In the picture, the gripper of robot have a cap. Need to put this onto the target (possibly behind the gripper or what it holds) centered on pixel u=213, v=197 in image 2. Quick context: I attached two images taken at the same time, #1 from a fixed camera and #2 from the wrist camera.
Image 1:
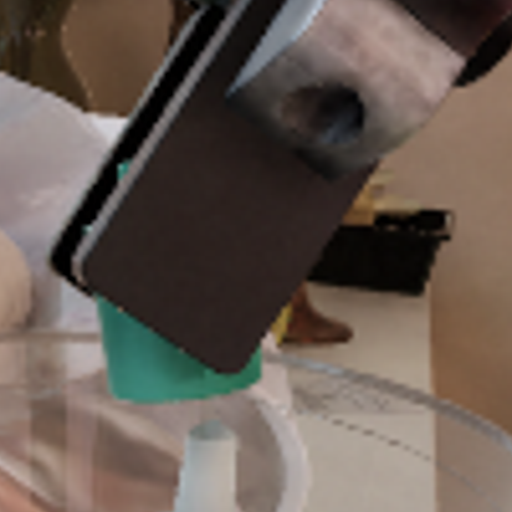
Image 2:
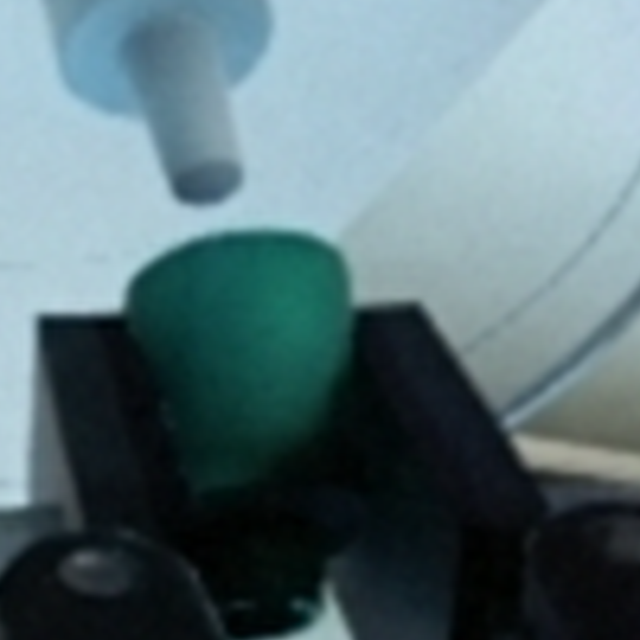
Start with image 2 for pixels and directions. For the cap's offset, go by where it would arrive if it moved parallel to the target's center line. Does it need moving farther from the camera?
No.

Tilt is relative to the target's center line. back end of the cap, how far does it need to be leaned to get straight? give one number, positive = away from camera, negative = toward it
-7°

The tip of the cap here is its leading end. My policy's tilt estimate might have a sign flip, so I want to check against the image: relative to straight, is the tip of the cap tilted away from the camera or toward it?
The tip is tilted toward the camera.

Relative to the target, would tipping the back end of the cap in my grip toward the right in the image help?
Yes

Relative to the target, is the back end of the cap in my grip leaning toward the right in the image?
No

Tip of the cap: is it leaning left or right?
Right.
